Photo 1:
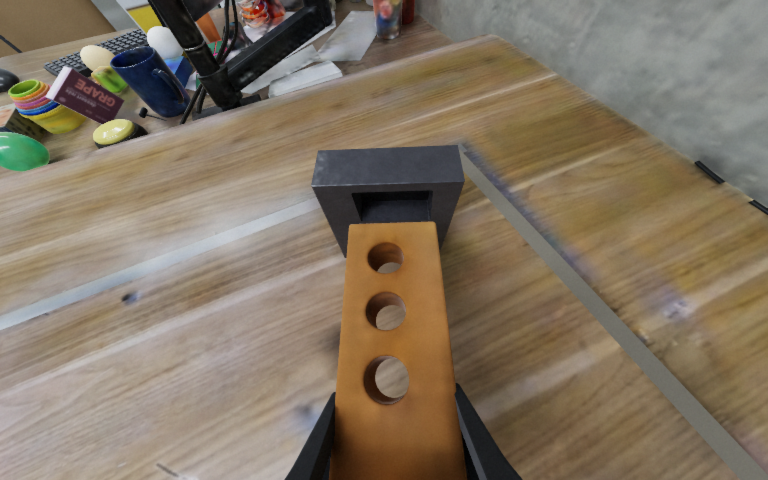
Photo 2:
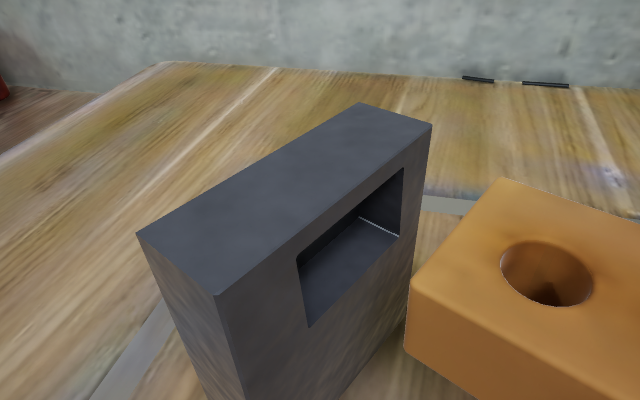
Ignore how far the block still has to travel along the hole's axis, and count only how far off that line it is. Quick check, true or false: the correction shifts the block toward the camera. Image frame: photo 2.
False

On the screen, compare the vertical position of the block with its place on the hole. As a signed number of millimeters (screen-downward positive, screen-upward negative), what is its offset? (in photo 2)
-9.2 mm

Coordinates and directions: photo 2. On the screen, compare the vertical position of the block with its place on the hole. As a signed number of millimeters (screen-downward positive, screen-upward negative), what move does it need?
+9.2 mm

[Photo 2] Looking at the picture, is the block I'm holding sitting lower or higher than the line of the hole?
higher
